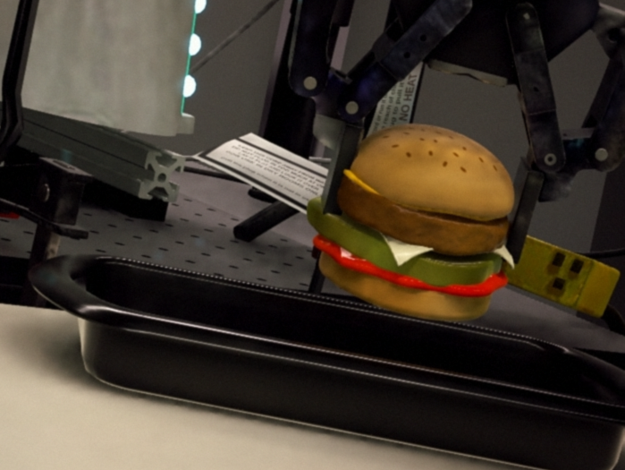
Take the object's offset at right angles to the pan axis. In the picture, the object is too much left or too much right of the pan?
Too much right
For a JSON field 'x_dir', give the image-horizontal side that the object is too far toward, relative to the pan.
right
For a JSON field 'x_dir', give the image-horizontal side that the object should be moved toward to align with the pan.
left
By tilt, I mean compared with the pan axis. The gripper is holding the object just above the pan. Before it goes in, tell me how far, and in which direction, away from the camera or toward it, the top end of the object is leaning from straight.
10 degrees, toward the camera
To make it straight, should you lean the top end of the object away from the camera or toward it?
away
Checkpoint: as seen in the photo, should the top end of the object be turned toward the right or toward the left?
left
